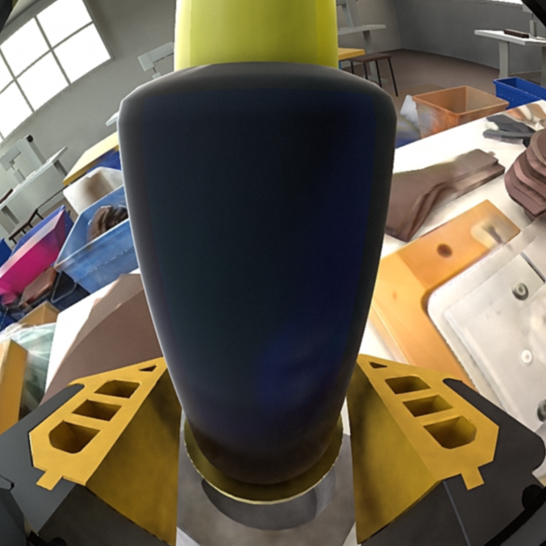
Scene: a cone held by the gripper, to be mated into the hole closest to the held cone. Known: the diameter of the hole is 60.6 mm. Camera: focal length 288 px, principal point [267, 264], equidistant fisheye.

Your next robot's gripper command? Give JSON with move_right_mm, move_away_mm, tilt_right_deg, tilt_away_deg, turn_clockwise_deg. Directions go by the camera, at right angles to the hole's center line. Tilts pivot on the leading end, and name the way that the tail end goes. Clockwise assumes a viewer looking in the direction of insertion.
{"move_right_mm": 6.8, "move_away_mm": -2.4, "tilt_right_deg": 5, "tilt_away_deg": 20, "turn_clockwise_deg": 0}
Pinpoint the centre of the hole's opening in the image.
[269, 469]
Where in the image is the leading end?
[263, 432]
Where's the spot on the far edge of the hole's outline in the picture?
[282, 423]
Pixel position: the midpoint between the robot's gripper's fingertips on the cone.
[263, 366]
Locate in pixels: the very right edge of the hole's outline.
[335, 483]
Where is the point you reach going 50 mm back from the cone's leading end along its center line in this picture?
[261, 365]
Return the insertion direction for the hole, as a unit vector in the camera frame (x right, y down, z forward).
[-0.16, 0.94, 0.30]
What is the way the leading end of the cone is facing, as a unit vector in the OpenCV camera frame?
[0.00, 0.81, 0.59]
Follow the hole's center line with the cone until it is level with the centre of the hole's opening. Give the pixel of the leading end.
[255, 461]
